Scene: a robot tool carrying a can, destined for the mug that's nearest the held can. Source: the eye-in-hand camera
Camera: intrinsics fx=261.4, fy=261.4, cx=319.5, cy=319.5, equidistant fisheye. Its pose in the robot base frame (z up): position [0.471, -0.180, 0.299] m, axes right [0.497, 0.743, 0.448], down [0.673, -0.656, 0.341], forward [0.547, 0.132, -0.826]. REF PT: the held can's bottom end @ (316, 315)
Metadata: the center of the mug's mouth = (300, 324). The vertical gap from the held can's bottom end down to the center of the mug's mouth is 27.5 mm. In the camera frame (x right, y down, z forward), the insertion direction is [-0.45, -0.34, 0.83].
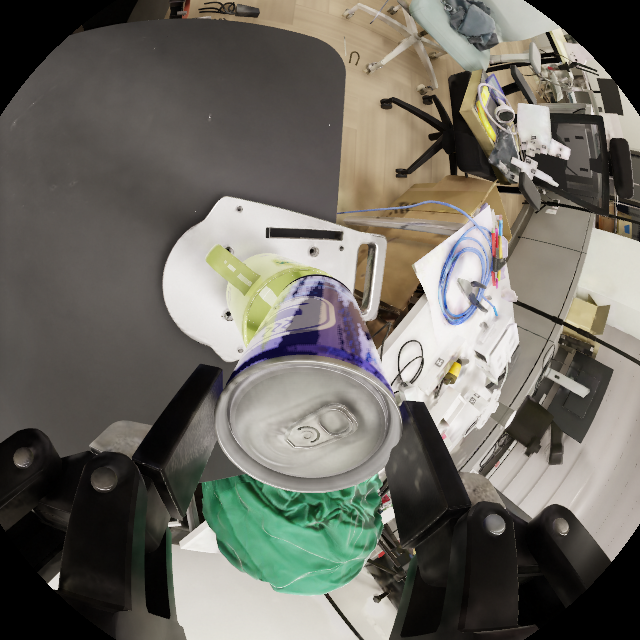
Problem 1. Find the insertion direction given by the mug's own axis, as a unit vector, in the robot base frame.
[0.00, 0.00, -1.00]

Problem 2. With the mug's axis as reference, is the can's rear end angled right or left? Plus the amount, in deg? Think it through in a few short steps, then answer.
Leading end at (316, 315)
50 mm back along its center line: (313, 351)
If it were straight, that would be at (363, 349)
The difference has a component of 44.9 px left
At about 1.96 px/mm, that's 44.9 / 1.96 = 22.9 mm
Its rear end leans asin(22.9 / 50) = 27° that way, so its leading end points right
Answer: left, 27 deg

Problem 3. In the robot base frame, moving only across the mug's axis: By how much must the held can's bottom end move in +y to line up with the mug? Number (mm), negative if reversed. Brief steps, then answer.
Move right ≈ 0.0 mm, along [0.56, 0.83, 0.00]
Move down in the image ≈ 17.3 mm, along [0.83, -0.56, 0.00]
y: 0.0 × 0.83 + 17.3 × -0.56 = -9.7 mm
Answer: -9.7

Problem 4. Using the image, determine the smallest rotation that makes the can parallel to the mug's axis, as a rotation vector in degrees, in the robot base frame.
[-21, 17, 0]

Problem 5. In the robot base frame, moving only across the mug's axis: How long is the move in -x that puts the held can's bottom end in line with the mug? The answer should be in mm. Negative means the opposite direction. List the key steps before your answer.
Move right ≈ 0.0 mm, along [0.56, 0.83, 0.00]
Move down in the image ≈ 17.3 mm, along [0.83, -0.56, 0.00]
x: 0.0 × 0.56 + 17.3 × 0.83 = 14.4 mm
Answer: -14.4

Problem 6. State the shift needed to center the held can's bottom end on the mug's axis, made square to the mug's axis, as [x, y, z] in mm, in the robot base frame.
[14.4, -9.6, 0.0]

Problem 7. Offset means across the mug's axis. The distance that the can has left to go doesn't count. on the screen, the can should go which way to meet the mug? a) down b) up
a

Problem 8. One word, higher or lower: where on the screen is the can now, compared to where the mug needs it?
higher

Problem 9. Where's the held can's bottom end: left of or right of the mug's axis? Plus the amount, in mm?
0.0 mm
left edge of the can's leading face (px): (275, 315)
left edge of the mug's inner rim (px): (246, 335)
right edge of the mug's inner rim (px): (346, 315)
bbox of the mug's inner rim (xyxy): [246, 271, 346, 371]
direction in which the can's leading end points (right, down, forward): [0.01, -0.34, 0.94]
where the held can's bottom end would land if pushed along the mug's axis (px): (299, 302)
